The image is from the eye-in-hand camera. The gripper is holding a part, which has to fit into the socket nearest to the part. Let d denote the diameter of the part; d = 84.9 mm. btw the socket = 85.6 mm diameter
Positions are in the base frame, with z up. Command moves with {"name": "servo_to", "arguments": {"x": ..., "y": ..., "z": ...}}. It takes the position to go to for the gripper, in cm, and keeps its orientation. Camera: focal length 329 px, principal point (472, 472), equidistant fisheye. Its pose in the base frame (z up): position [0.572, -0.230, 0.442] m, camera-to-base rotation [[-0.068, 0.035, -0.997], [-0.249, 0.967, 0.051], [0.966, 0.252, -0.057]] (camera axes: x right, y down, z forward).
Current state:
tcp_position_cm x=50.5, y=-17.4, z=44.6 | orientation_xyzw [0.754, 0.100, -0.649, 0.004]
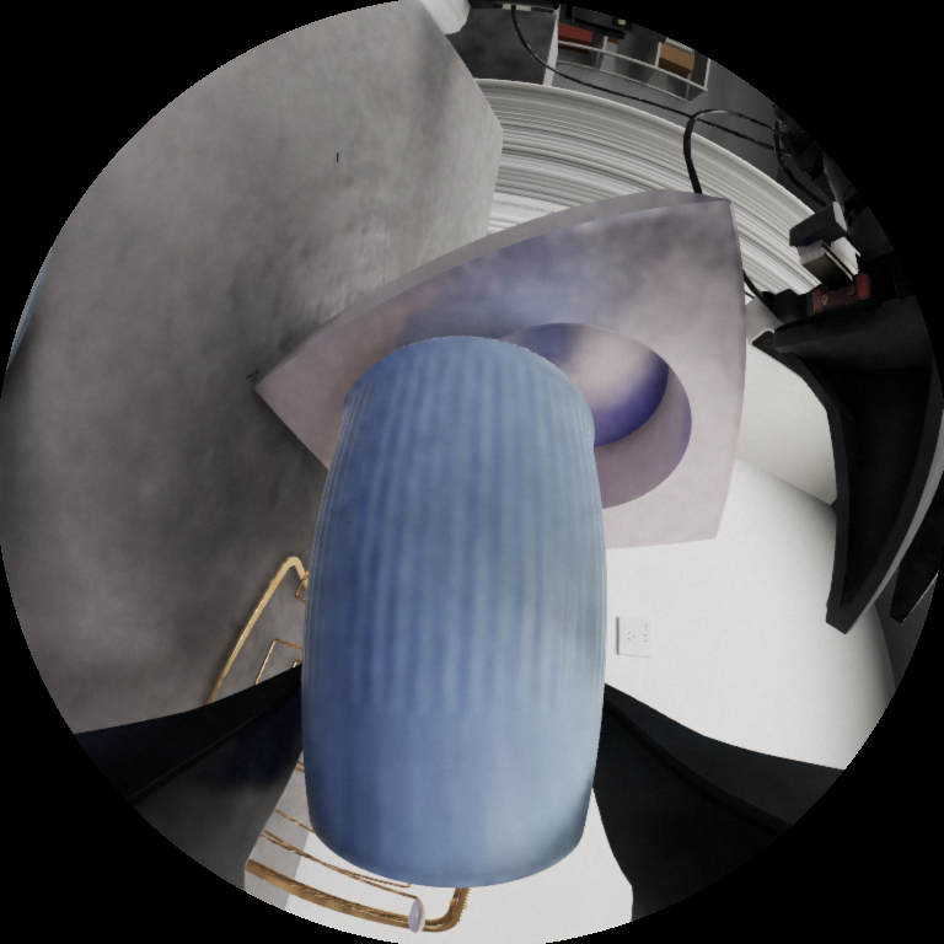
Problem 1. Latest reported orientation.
[0.754, 0.100, -0.649, 0.004]

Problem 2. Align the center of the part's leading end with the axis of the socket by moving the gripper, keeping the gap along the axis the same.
{"name": "servo_to", "arguments": {"x": 51.0, "y": -17.8, "z": 47.9}}
